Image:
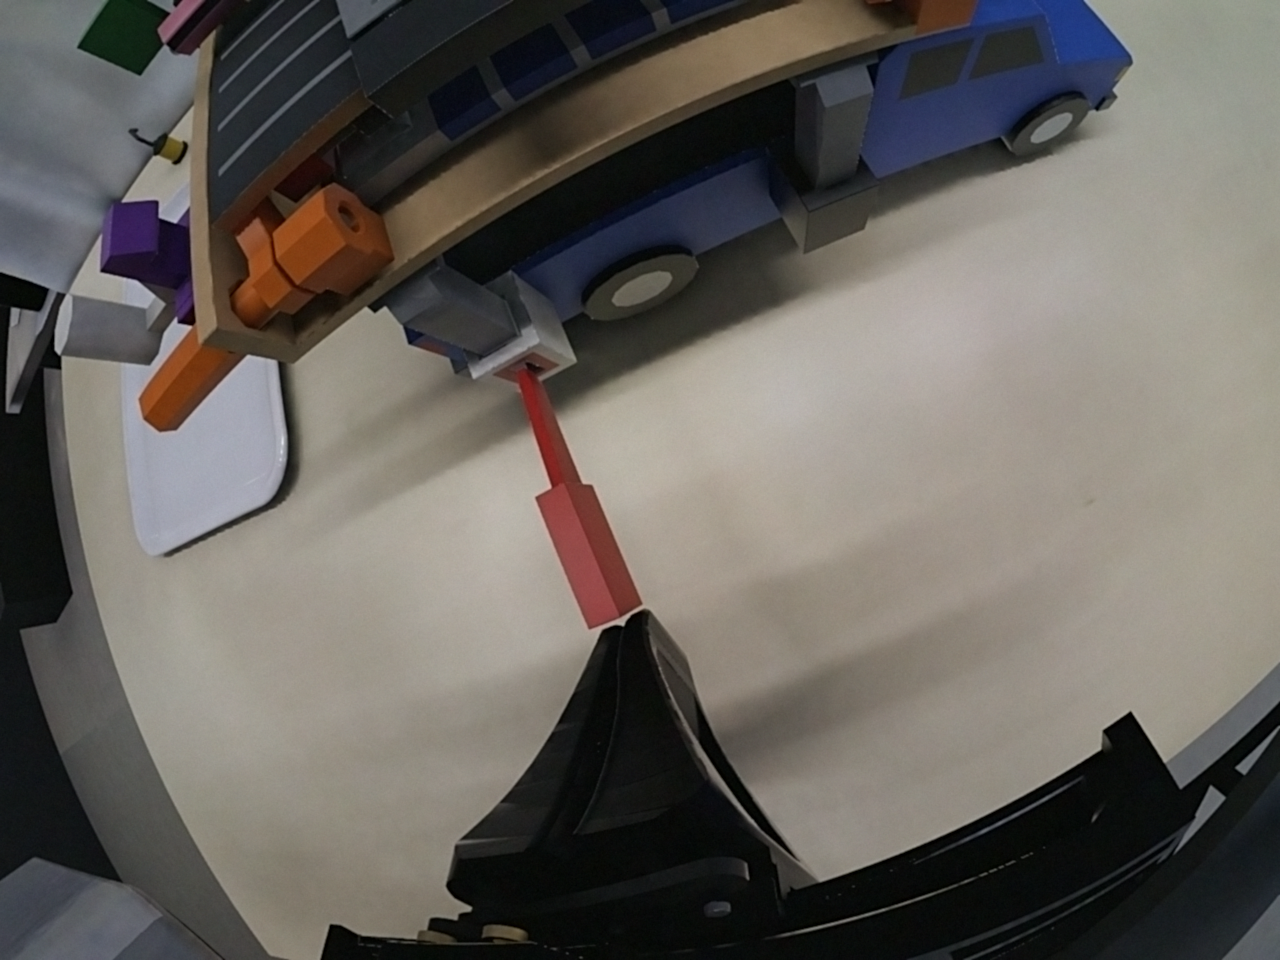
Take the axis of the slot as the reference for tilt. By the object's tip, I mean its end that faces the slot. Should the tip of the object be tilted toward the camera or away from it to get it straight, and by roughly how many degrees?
Toward the camera, 5°
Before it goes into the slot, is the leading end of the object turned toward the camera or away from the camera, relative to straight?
away
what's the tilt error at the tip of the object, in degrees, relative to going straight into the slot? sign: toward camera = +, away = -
-5°
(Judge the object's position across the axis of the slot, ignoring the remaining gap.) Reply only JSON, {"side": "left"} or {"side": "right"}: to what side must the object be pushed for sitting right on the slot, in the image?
{"side": "right"}
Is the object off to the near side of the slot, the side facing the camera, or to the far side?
near
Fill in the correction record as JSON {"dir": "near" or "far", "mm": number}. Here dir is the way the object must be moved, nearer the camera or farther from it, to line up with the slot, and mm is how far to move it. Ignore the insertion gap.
{"dir": "far", "mm": 6}
